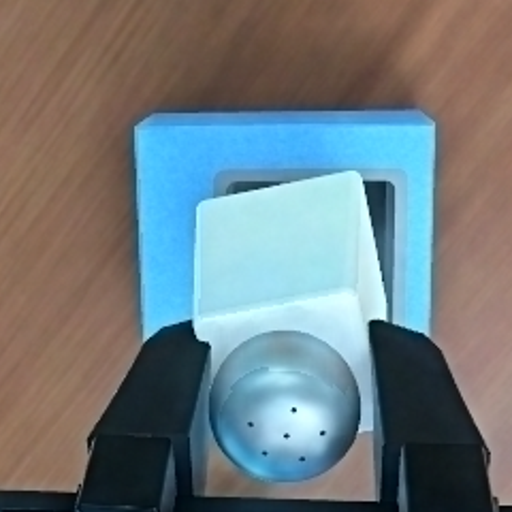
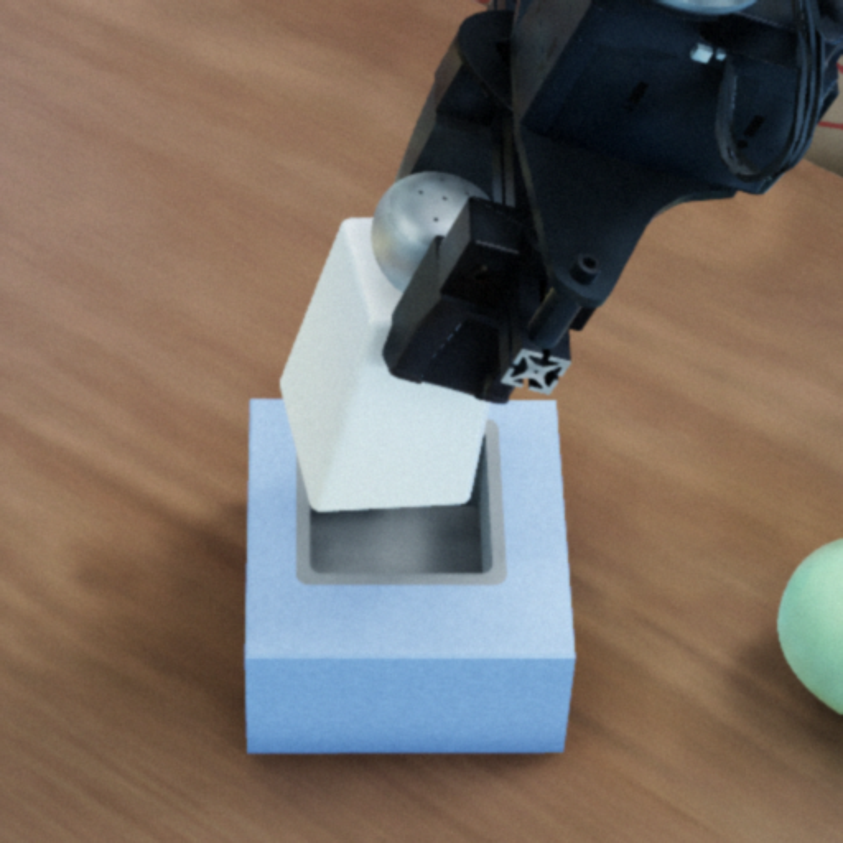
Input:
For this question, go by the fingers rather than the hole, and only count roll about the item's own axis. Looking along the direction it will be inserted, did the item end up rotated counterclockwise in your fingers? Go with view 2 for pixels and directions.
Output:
Yes
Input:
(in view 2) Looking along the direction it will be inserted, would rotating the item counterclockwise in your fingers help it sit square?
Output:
No
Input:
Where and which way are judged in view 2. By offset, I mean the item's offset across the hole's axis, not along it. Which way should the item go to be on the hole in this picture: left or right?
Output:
right
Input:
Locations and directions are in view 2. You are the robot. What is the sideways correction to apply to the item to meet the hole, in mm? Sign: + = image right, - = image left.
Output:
+6 mm
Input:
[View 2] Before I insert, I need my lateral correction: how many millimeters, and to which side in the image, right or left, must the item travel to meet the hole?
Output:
6 mm, right
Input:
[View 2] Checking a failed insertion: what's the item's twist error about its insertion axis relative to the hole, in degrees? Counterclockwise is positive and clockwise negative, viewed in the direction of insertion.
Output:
12°
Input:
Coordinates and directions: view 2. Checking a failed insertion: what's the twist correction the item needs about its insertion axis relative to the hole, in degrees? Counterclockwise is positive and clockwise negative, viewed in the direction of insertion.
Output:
-12°
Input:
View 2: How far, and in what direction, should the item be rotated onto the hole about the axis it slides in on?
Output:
12 degrees clockwise
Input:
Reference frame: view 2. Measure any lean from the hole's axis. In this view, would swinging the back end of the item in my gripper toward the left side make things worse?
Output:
No
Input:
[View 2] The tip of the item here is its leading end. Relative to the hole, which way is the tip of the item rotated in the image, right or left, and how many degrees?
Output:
Left, 10 degrees
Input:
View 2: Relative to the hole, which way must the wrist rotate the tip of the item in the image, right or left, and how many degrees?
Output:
Right, 10 degrees
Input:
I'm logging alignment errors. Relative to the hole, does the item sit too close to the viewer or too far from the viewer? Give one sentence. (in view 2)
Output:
It sits too close to the viewer.
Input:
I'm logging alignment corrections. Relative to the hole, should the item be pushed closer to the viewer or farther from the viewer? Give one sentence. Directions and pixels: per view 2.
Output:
It should be pushed farther from the viewer.
